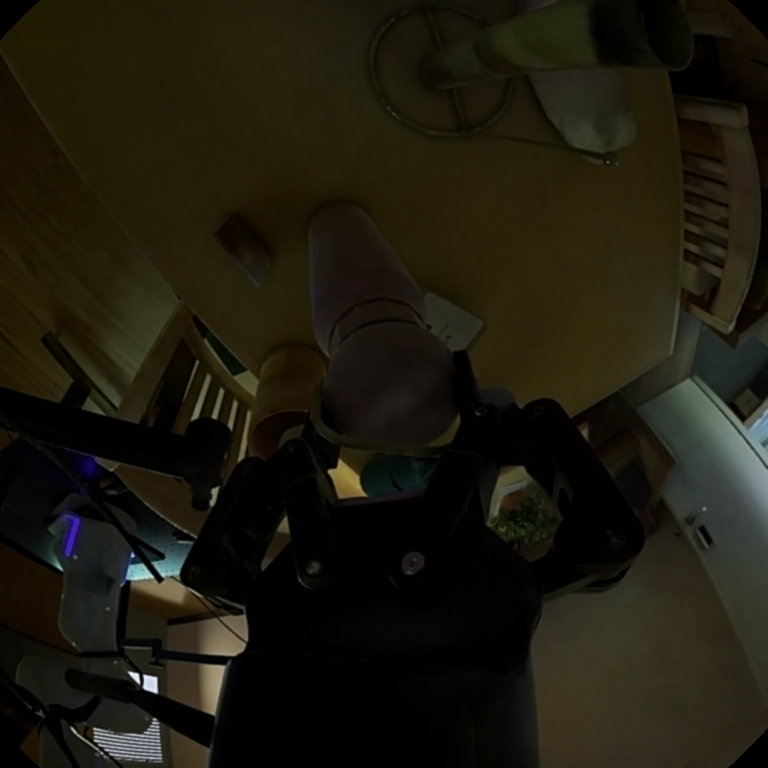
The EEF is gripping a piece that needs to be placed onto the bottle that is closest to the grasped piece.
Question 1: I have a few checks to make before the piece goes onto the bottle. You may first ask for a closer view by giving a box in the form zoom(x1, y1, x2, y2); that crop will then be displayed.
zoom(280, 310, 520, 550)
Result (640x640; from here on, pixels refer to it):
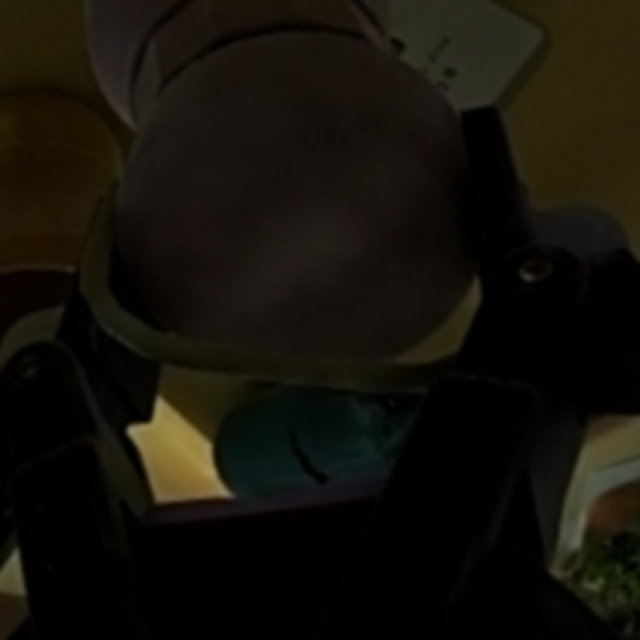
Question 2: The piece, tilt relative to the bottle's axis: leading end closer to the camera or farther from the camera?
farther
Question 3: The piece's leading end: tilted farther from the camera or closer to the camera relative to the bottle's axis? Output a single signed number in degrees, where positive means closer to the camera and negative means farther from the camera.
-9
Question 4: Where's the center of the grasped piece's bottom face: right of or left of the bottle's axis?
right
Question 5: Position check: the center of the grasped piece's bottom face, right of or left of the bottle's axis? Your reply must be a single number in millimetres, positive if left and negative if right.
-1.3
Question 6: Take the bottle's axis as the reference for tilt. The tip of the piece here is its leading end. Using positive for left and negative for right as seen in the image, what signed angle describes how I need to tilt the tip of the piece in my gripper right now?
13°
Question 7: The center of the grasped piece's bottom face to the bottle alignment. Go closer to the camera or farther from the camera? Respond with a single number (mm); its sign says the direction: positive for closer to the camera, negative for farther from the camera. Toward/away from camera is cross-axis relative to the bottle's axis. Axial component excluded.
-4.4
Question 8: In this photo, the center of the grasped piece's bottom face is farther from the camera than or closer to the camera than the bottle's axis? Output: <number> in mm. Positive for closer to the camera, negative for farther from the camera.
4.4
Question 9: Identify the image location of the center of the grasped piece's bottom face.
(303, 187)
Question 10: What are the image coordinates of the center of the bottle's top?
(279, 138)
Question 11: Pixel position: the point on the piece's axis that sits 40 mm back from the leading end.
(291, 349)
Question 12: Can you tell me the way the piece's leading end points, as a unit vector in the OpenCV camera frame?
[0.06, -0.57, 0.82]
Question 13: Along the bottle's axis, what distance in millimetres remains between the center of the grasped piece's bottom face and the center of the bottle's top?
20.4 mm
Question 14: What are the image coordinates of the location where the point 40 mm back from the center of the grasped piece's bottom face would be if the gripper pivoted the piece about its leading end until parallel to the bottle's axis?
(364, 363)
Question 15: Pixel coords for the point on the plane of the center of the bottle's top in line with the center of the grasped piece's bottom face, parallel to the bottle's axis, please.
(279, 119)
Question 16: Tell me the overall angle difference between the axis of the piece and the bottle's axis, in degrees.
16 degrees
